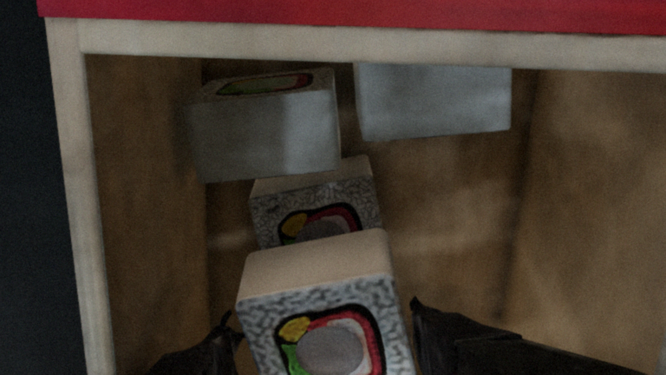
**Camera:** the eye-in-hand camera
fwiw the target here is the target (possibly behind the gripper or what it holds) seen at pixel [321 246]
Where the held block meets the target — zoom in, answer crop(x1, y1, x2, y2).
crop(110, 85, 400, 375)
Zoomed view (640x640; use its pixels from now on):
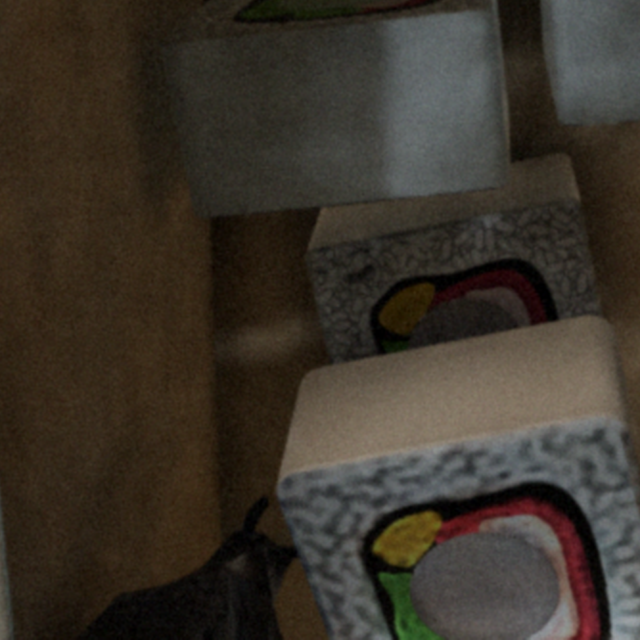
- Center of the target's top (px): (467, 356)
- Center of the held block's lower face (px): (486, 461)
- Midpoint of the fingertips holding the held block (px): (483, 531)
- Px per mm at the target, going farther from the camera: 6.9
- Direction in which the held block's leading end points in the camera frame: [0.00, -0.47, 0.88]
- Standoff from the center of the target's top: 16.1 mm
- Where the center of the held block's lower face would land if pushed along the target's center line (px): (485, 400)
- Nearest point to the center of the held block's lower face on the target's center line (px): (466, 414)
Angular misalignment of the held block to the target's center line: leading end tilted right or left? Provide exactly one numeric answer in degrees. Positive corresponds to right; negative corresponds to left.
0
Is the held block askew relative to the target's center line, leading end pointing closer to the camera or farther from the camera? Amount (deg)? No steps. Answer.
8° closer
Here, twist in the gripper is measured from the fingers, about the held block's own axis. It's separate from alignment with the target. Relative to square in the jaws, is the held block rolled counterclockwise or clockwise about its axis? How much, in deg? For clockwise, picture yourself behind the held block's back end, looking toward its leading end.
10° counterclockwise
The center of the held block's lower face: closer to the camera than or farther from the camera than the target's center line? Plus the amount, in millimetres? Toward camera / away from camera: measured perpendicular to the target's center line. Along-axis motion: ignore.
6.5 mm farther
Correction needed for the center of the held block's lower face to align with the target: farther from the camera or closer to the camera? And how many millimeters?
6.5 mm closer
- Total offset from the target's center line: 6.9 mm
